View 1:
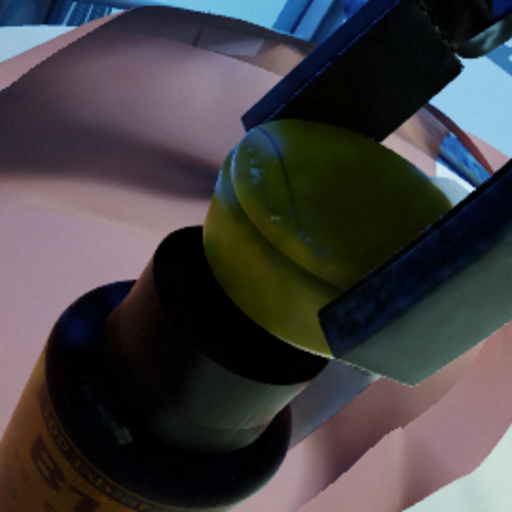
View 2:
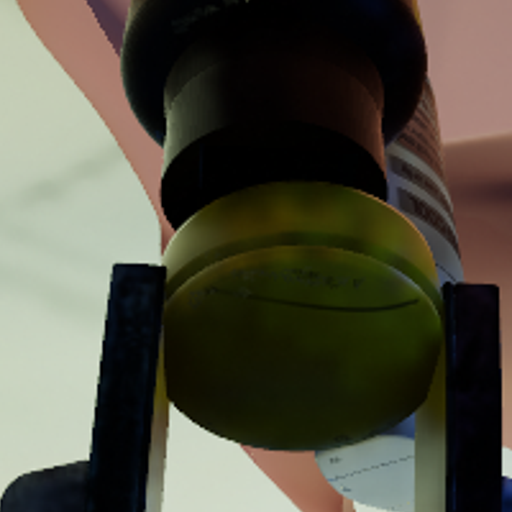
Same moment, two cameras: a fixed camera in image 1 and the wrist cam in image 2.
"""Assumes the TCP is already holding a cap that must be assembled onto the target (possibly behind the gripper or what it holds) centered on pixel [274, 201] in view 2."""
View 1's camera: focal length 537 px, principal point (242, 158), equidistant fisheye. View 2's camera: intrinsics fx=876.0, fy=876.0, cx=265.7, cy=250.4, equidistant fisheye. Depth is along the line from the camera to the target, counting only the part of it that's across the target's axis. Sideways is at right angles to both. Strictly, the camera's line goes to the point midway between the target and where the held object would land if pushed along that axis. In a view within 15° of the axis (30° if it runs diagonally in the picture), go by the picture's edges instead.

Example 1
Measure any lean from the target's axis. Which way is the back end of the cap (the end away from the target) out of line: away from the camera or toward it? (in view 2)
Toward it

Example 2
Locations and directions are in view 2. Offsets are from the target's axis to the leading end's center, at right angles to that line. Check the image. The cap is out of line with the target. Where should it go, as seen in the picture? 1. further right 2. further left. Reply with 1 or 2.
2

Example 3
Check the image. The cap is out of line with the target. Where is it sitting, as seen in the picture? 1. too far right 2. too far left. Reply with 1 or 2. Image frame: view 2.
1

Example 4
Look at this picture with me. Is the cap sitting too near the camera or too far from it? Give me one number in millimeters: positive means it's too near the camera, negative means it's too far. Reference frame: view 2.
-11.1 mm

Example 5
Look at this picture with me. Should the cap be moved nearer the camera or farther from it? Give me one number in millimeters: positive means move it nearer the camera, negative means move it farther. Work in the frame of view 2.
+11.1 mm
